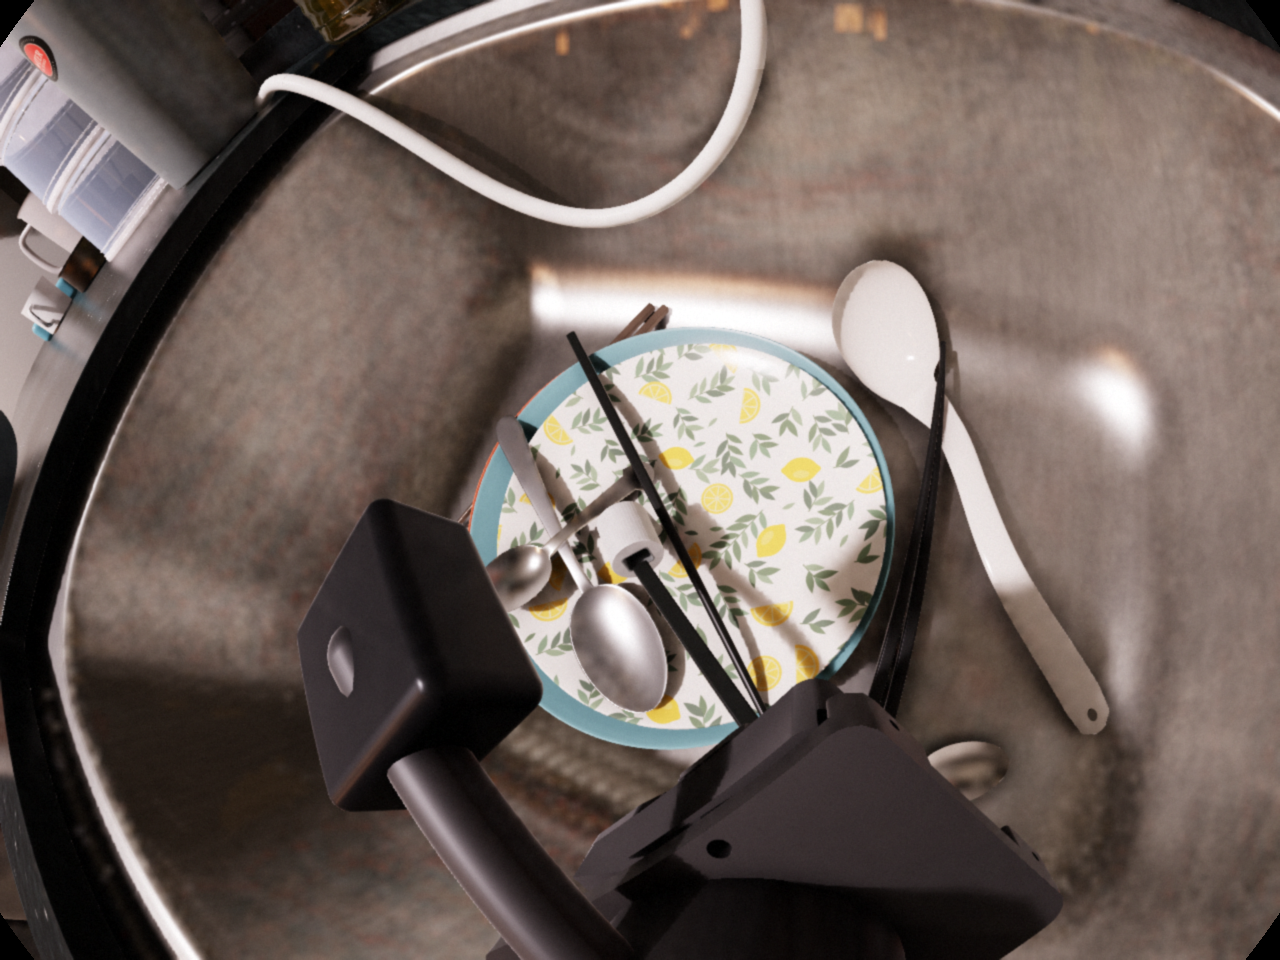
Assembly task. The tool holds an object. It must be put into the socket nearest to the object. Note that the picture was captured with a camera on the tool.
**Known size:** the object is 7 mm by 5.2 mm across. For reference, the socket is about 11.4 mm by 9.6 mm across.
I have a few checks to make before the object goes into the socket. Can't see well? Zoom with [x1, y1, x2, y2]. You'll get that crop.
[590, 540, 690, 640]
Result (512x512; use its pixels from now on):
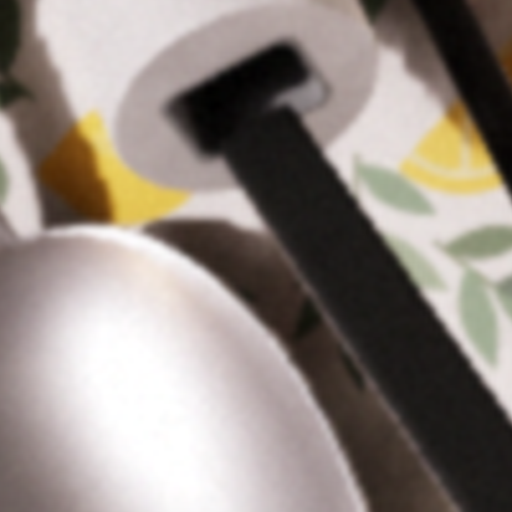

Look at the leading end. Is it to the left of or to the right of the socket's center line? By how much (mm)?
0.3 mm left

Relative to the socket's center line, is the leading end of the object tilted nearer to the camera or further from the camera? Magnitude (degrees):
1° further

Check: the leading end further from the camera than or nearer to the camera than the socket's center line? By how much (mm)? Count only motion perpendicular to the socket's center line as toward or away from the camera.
0.7 mm further

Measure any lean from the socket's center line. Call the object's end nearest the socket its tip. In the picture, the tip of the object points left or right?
left

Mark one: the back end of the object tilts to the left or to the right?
right

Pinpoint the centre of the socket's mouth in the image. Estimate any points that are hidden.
(247, 101)

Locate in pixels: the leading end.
(257, 135)

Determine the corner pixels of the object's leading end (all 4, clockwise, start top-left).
(211, 140), (285, 95), (302, 130), (229, 174)

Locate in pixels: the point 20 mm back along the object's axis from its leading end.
(374, 306)

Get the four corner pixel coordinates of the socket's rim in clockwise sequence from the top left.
(163, 104), (287, 37), (329, 97), (208, 161)

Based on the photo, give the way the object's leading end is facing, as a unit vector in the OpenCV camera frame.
[-0.45, -0.55, 0.70]

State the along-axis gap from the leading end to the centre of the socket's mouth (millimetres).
3.1

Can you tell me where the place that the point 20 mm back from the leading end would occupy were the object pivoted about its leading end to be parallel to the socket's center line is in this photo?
(338, 325)

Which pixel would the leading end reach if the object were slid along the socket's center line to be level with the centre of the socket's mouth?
(245, 107)
